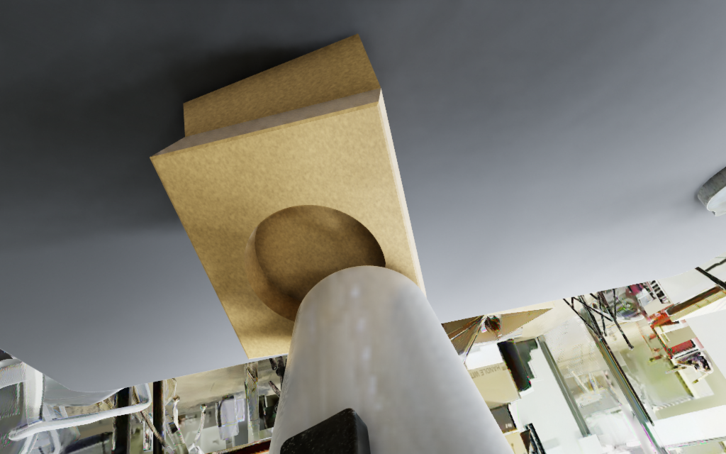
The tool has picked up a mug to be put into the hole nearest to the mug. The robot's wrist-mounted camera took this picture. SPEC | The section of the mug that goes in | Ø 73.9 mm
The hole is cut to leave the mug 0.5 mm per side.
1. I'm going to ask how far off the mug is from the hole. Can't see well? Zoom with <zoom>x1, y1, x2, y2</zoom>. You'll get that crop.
<zoom>150, 94, 510, 454</zoom>
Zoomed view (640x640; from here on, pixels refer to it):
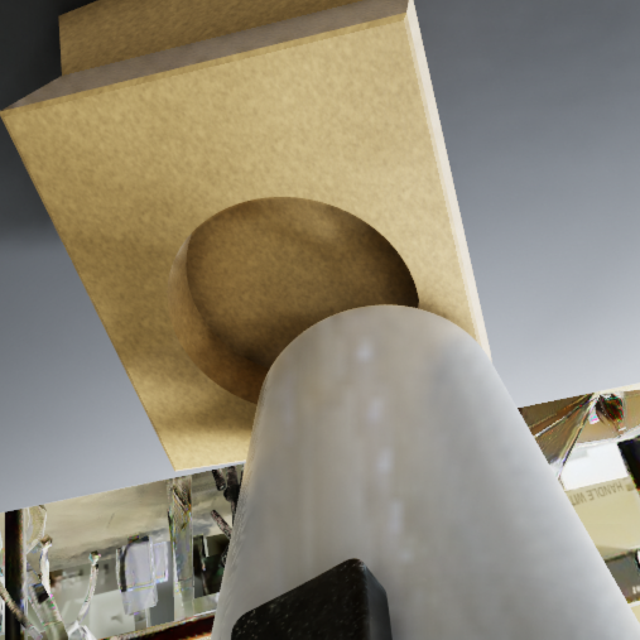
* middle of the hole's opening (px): (292, 313)
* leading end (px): (379, 409)
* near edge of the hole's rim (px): (310, 199)
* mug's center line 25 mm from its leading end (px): (388, 464)
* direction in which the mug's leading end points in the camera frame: [-0.09, -0.36, 0.93]
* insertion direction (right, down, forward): [0.06, -0.45, 0.89]
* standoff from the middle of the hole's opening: 9.1 mm
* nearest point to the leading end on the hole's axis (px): (287, 330)
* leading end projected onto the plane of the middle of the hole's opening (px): (381, 390)
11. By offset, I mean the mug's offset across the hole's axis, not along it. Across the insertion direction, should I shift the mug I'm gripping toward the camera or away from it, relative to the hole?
I should shift it toward the camera.
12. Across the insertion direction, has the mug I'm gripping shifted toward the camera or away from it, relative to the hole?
It has shifted away from the camera.
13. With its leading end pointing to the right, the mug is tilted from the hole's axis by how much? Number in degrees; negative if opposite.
-8
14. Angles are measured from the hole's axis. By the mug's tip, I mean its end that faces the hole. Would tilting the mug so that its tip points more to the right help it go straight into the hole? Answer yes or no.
yes
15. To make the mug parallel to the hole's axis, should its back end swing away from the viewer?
yes
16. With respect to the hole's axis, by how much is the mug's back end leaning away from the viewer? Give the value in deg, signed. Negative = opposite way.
-7
